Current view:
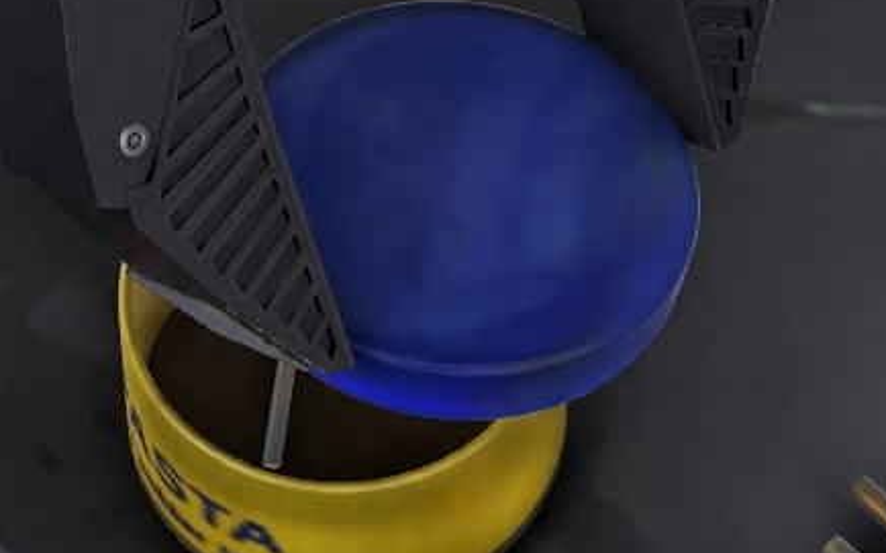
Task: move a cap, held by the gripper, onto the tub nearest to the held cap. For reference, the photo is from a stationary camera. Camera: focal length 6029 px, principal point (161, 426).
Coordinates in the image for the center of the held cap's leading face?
(451, 239)

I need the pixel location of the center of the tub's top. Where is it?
(338, 292)

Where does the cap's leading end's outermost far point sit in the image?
(449, 62)

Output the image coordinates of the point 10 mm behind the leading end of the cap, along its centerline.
(457, 196)

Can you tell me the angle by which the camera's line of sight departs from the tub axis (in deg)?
29°

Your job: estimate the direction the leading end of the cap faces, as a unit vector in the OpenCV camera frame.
[-0.05, 0.60, 0.80]

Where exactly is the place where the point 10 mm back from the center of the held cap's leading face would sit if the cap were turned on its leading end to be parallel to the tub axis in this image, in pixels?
(452, 206)

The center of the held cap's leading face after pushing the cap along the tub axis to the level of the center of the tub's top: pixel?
(450, 288)

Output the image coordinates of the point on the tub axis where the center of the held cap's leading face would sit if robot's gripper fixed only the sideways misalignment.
(338, 244)

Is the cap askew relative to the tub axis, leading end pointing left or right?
Left

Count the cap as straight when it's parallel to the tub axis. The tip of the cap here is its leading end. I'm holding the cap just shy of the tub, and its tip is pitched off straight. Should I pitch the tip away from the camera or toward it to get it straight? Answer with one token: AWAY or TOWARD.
AWAY

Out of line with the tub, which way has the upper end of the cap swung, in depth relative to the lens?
Away from the lens

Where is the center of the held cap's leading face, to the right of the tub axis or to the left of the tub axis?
Right

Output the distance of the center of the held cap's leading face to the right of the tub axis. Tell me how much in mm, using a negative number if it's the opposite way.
16.4

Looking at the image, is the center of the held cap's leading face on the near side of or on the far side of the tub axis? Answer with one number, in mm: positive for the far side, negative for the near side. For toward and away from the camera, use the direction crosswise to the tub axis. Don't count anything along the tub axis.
1.0

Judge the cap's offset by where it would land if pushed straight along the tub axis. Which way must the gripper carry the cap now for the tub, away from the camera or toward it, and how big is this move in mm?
Toward the camera, 1.0 mm.

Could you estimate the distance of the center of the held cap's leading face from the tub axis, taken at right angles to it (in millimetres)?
16.5 mm
